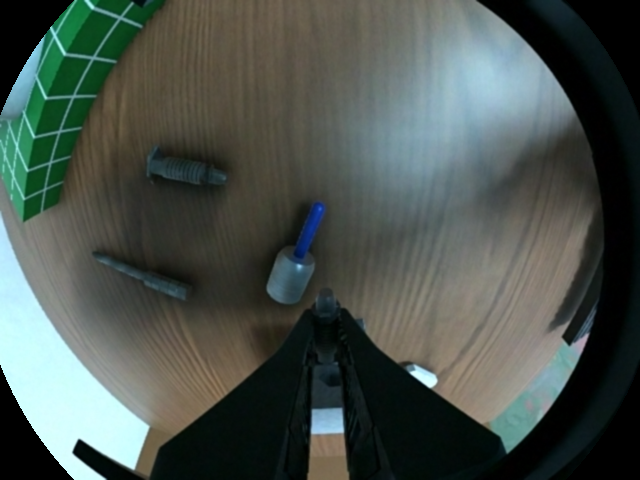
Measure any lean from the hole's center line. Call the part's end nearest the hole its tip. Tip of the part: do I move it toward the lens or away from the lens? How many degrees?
Toward the lens, 9°

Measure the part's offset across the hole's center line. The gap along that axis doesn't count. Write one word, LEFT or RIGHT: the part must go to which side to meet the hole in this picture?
RIGHT

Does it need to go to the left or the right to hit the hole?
right

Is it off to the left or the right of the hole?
left

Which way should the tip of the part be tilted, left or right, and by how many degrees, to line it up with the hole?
Right, 4 degrees

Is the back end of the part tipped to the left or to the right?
right

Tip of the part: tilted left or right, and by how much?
Left by 4°
